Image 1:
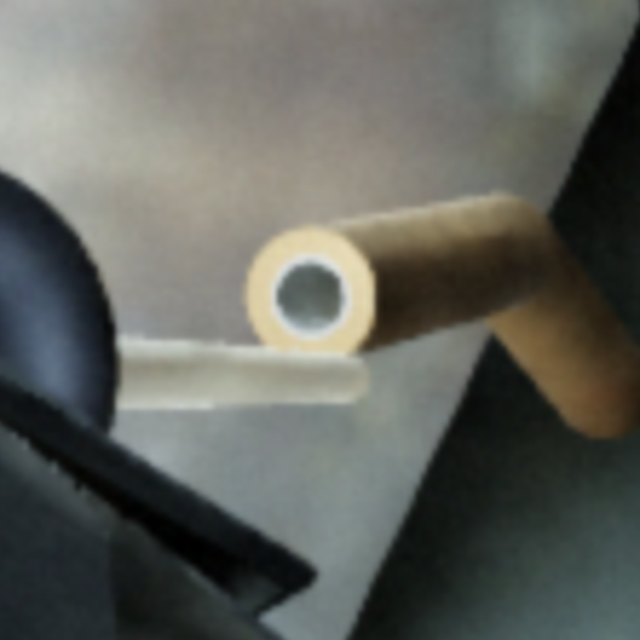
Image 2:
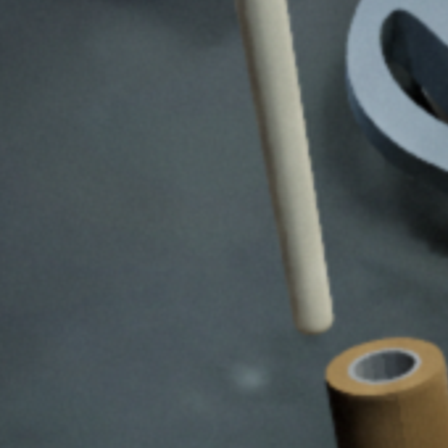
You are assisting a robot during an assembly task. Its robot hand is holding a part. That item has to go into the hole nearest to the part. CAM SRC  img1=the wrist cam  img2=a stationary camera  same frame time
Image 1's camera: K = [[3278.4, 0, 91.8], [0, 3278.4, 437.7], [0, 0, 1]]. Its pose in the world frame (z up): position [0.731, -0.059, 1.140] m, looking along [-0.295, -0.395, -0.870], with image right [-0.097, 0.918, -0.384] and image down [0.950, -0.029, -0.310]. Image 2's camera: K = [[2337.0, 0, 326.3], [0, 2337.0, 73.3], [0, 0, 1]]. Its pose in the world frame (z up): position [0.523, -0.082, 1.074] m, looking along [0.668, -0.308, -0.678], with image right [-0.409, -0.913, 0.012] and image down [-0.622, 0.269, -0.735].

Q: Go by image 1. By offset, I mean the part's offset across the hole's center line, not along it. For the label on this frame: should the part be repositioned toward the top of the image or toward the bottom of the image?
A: Top
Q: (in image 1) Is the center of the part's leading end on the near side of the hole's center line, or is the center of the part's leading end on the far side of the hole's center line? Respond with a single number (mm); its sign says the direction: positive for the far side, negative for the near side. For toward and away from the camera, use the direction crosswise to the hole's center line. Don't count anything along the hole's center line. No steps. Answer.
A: -2.4
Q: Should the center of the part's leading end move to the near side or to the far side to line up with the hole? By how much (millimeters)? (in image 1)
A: 2.4 mm to the far side
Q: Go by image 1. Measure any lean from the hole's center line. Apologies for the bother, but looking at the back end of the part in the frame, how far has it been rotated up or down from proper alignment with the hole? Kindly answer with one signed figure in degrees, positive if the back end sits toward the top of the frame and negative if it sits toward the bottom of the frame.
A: +6°
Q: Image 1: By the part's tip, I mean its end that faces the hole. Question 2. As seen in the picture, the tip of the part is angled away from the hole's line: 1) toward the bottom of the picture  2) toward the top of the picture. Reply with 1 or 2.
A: 1
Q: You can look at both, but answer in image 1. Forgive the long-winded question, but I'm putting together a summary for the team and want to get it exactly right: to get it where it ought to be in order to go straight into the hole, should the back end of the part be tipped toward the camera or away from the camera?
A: Away
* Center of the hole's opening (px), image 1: (310, 297)
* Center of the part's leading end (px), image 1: (351, 378)
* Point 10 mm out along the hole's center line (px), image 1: (266, 307)
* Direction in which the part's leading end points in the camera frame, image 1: [0.38, -0.01, 0.93]
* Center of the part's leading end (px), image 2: (314, 328)
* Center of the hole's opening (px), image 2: (384, 365)
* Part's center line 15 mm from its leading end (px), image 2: (290, 184)
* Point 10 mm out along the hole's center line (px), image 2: (367, 264)
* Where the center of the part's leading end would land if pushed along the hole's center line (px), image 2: (319, 353)
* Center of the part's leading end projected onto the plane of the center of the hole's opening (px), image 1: (361, 374)
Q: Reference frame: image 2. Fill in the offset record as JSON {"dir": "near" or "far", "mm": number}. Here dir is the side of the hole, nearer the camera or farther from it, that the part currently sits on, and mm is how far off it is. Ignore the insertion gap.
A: {"dir": "far", "mm": 4.7}
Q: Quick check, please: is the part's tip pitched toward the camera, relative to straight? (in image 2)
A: No
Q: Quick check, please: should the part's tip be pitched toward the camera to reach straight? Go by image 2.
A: Yes
